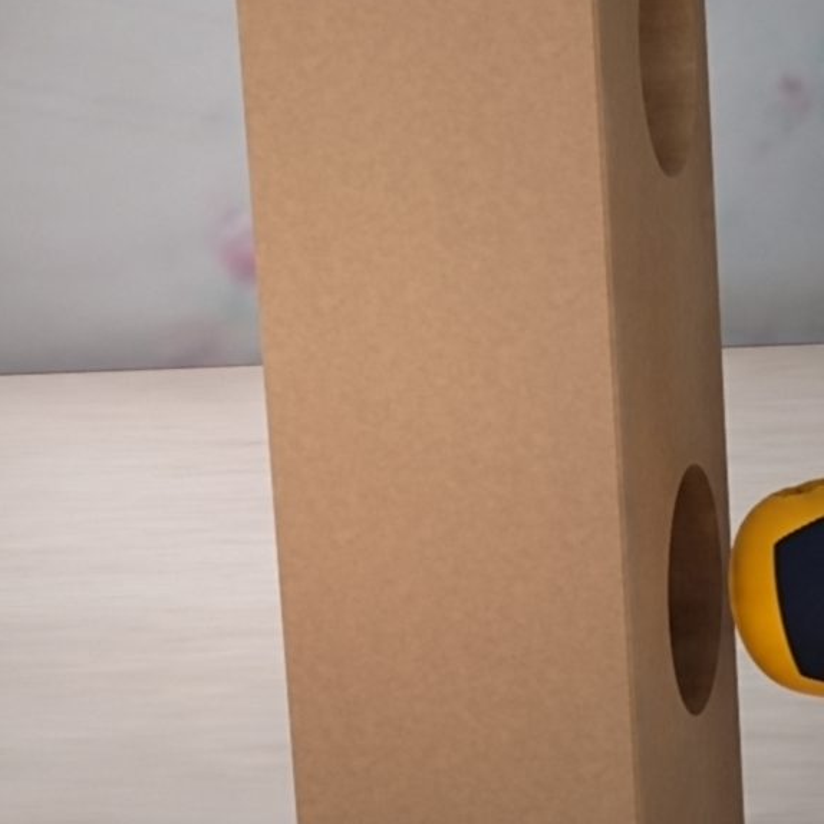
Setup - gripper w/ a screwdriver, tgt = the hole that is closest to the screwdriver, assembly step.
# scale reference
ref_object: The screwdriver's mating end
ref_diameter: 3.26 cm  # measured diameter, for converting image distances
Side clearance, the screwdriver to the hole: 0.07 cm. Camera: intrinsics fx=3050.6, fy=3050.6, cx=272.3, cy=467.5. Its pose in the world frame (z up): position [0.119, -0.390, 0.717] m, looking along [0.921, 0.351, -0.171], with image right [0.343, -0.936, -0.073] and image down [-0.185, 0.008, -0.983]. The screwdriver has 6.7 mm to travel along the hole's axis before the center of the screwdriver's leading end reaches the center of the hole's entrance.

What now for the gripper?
Tilt the screwdriver's rear end 7 degrees down in the image and 9 degrees farther from the camera, pivoting on its leading end. Shift the screwdriver 1.2 mm up in the image and 2.3 mm farther from the camera. Then slide it straight in.
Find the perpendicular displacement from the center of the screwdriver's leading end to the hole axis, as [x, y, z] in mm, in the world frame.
[2.5, 0.0, 0.7]
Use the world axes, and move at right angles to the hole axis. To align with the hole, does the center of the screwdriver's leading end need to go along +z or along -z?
+z
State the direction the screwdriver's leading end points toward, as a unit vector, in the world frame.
[0.12, 0.98, -0.16]
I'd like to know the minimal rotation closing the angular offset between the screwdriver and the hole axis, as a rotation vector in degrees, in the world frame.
[9, 0, 7]
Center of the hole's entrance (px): (696, 589)
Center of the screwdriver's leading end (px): (741, 599)
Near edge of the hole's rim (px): (666, 589)
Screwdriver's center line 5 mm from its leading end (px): (776, 594)
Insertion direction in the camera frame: [-0.94, 0.01, 0.35]
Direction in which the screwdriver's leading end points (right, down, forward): [-0.87, 0.14, 0.48]
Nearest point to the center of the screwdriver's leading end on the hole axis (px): (745, 589)
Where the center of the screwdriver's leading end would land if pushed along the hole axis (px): (692, 598)
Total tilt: 11 degrees
